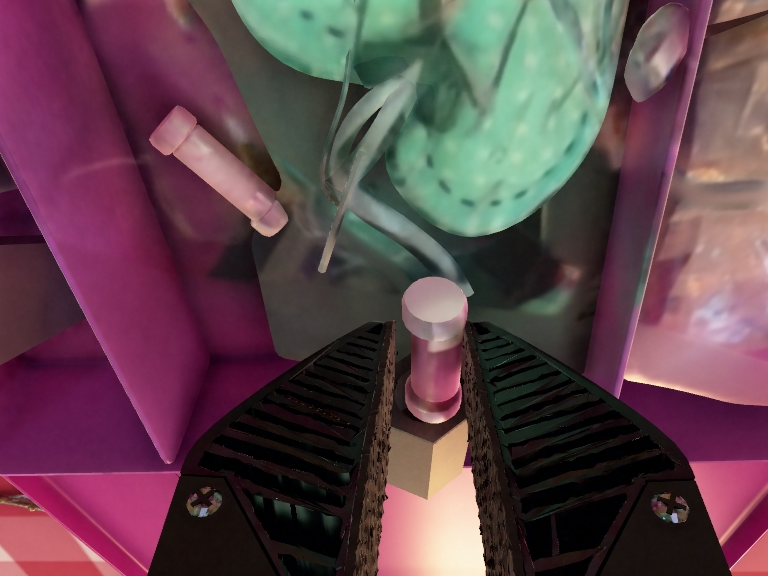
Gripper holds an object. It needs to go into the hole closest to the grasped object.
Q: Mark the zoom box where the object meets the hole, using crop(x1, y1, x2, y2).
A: crop(260, 280, 510, 530)
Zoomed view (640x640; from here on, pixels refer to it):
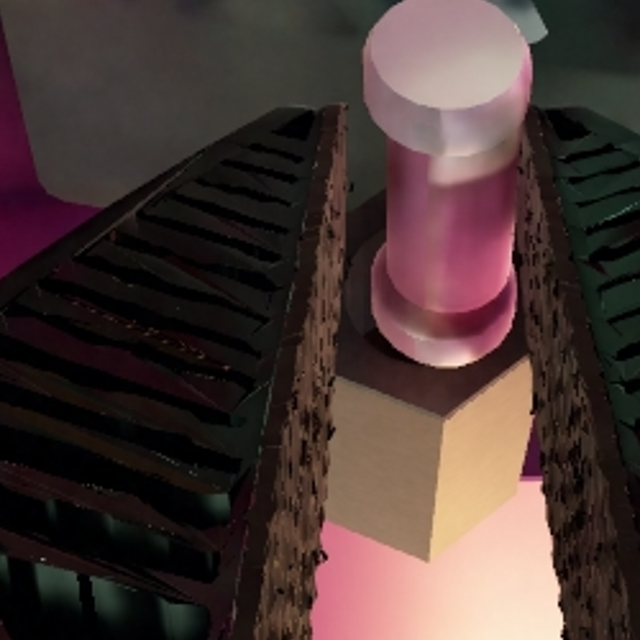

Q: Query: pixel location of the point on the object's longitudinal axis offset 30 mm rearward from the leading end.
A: x=464, y=100

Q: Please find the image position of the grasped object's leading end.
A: x=442, y=309

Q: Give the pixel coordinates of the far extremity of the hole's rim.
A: x=428, y=221

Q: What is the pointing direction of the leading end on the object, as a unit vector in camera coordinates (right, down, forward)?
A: [0.00, 0.65, 0.76]

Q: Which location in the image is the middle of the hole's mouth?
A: x=422, y=291

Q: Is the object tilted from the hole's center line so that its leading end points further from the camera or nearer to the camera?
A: Nearer

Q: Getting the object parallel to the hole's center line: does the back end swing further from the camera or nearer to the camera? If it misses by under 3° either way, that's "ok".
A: Nearer

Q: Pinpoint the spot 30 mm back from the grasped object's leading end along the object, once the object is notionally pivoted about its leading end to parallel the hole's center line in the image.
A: x=458, y=137

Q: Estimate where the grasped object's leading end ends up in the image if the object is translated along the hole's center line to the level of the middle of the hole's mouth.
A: x=441, y=315

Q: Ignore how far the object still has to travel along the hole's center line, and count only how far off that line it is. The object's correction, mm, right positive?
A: -1.9 mm

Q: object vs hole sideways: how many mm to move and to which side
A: 1.9 mm, left

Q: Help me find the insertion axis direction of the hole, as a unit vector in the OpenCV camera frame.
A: [0.02, 0.56, 0.83]

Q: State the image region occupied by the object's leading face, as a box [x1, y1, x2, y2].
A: [371, 249, 513, 372]

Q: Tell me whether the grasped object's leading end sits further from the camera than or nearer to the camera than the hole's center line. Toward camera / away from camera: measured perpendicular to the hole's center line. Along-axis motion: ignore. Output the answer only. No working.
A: Nearer

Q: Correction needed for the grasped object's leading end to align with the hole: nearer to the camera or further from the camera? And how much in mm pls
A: Further, 2.2 mm
